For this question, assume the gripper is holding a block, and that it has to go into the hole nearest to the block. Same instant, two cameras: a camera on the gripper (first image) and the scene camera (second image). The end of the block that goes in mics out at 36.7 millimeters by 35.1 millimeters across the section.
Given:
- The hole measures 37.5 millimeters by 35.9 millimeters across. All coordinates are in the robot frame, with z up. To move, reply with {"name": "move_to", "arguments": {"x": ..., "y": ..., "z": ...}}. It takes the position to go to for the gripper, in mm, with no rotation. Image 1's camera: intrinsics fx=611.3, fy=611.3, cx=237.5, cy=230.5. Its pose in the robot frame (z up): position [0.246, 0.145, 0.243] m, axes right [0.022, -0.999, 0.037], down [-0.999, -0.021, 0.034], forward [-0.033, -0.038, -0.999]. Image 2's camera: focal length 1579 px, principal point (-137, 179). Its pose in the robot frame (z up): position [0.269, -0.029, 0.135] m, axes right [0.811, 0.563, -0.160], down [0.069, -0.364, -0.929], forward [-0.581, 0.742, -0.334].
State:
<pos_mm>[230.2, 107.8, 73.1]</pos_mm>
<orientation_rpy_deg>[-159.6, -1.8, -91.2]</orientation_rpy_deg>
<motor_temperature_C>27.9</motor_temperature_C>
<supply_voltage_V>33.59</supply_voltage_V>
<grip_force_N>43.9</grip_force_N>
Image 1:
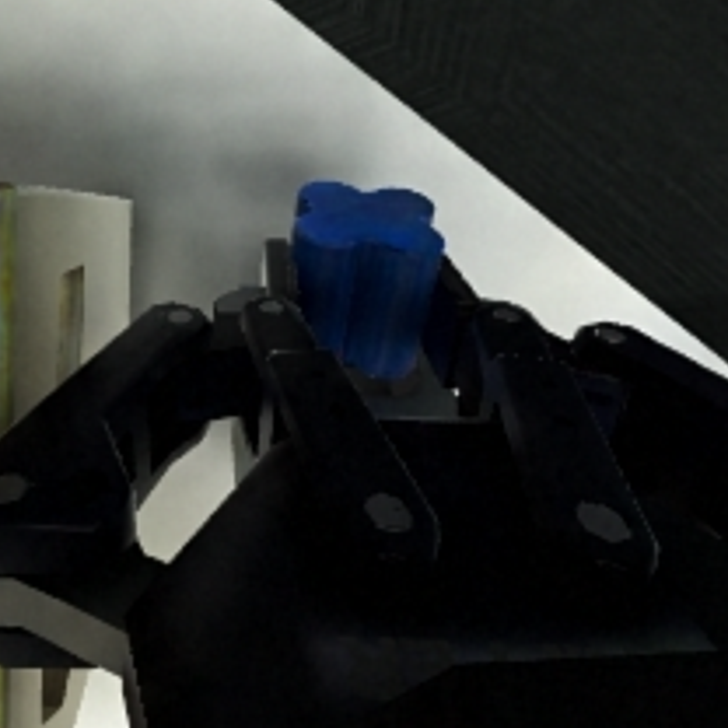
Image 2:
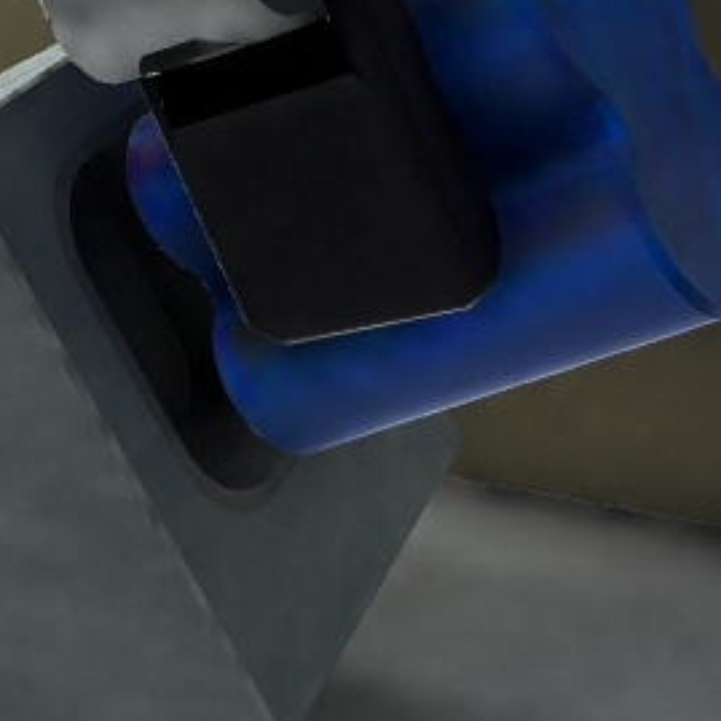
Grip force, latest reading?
43.9 N

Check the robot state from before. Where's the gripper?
[230.2, 107.8, 73.1]

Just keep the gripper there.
{"name": "move_to", "arguments": {"x": 230.2, "y": 107.8, "z": 73.1}}
